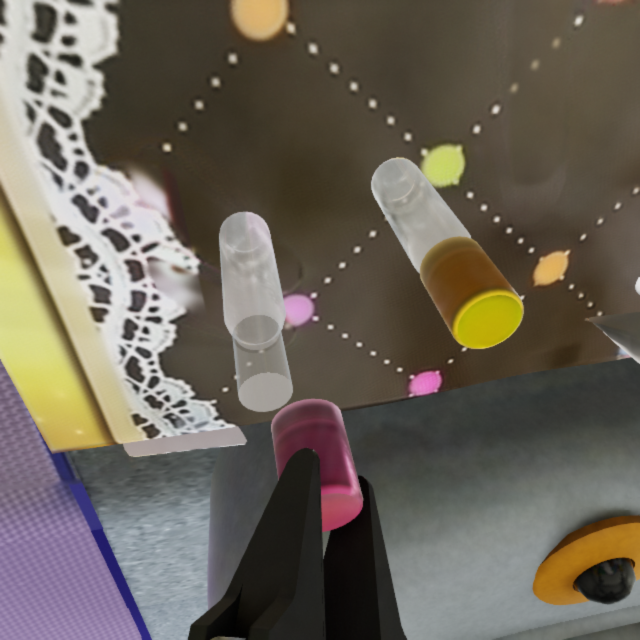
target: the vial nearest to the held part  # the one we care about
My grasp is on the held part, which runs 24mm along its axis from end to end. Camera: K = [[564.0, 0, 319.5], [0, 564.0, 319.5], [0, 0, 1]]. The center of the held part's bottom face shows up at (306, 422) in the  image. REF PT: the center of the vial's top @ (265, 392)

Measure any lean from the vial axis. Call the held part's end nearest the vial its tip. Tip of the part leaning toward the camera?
Yes
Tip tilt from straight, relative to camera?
4° toward the camera.
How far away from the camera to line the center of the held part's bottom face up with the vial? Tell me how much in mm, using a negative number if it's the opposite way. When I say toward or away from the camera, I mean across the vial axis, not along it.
-9.1
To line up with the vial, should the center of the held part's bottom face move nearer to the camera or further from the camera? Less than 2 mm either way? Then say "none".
Nearer
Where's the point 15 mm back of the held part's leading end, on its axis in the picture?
(317, 477)
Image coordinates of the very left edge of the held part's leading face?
(271, 429)
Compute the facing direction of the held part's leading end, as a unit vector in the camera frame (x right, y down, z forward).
[-0.18, -0.66, 0.73]
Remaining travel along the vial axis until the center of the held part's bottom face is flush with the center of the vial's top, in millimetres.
3.2 mm
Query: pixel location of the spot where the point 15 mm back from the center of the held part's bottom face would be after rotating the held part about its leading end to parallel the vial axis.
(318, 474)
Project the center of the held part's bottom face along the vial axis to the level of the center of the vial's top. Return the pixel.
(304, 412)
